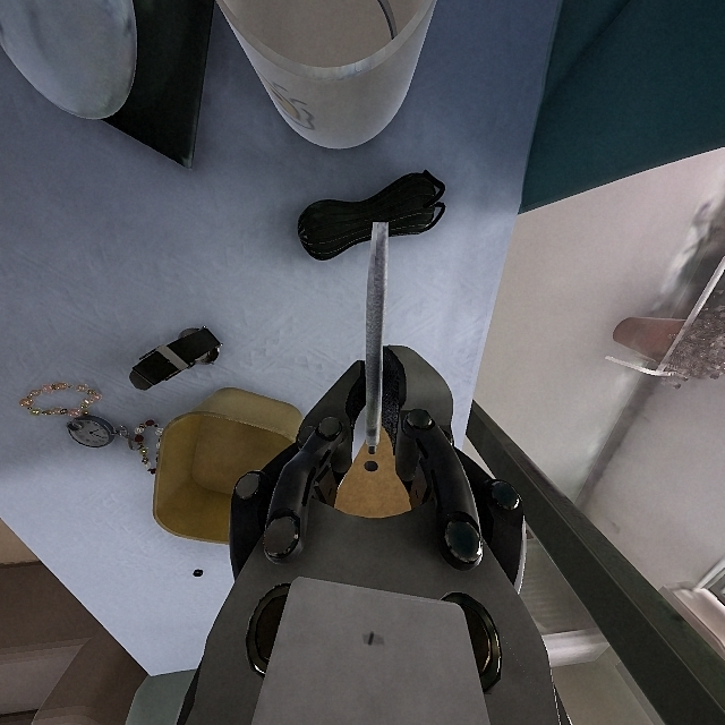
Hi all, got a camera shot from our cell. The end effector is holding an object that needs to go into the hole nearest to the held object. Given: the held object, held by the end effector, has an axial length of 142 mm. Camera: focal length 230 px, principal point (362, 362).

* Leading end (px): (371, 450)
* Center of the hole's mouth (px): (371, 466)
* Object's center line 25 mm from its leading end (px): (372, 426)
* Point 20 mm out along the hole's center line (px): (372, 445)
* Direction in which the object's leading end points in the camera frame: [0.00, 0.85, 0.52]
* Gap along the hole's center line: 19 mm
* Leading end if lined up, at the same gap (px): (372, 447)
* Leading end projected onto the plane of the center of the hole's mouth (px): (370, 469)
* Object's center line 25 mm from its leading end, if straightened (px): (374, 422)
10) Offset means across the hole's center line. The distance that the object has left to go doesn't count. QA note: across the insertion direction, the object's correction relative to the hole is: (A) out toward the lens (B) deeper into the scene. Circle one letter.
B
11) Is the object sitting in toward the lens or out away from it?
in
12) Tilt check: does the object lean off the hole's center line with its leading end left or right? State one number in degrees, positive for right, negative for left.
1
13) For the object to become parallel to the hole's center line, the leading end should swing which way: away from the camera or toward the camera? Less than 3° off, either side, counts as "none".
Toward
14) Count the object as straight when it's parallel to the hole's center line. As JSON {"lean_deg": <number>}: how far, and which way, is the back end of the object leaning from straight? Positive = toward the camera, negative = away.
{"lean_deg": 9}
